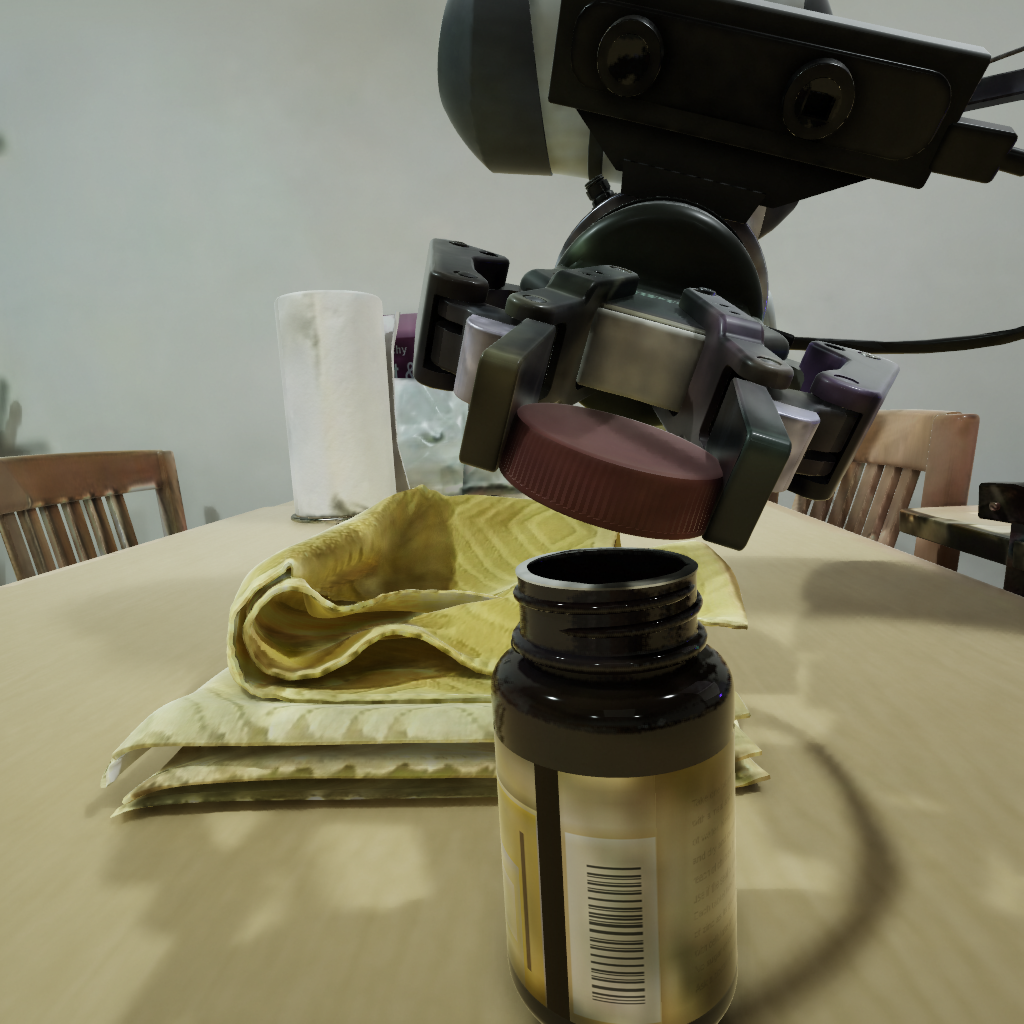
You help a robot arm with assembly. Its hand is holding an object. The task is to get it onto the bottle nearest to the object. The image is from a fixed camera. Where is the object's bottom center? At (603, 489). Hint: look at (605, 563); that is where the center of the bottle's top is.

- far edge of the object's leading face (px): (608, 462)
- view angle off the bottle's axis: 77.5°
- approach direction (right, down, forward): [0.06, 0.99, 0.13]
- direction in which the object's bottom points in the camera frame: [-0.24, 0.90, 0.36]
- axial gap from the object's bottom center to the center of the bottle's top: 14 mm
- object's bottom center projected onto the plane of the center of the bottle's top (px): (606, 563)

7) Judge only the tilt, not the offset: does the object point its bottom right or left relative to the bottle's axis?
left

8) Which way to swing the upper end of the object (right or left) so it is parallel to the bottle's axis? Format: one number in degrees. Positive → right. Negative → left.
-18.9

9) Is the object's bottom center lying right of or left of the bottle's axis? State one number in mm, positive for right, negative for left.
0

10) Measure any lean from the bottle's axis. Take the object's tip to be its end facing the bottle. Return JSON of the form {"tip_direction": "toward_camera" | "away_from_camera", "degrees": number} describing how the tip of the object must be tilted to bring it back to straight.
{"tip_direction": "toward_camera", "degrees": 11.9}

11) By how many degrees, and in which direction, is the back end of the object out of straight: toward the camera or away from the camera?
11.9°, toward the camera
